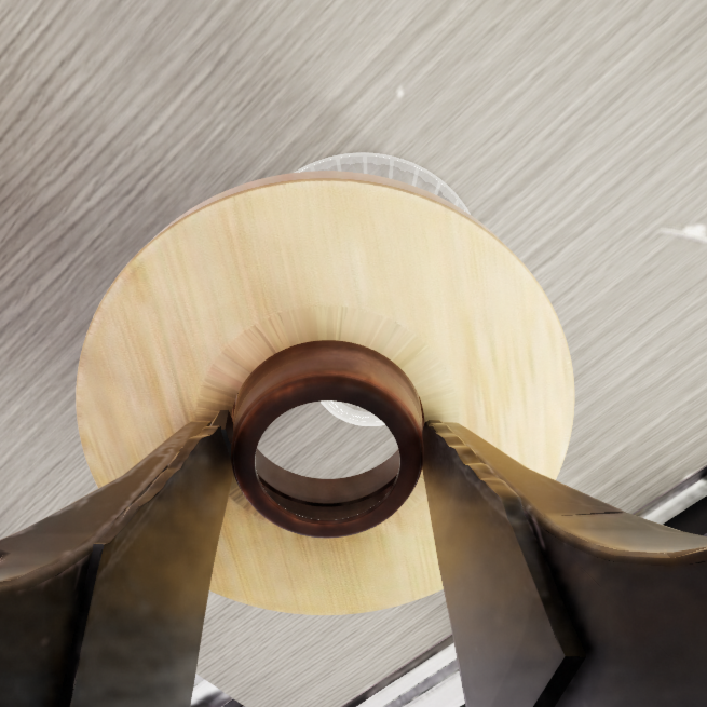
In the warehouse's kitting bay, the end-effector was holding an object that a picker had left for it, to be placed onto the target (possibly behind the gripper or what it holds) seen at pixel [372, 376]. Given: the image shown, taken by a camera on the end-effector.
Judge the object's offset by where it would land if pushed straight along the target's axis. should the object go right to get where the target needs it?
yes
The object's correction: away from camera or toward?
Toward the camera.
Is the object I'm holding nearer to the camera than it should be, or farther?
It's farther than it should be.
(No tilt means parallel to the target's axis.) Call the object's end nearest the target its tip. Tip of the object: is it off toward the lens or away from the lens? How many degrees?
Away from the lens, 2°
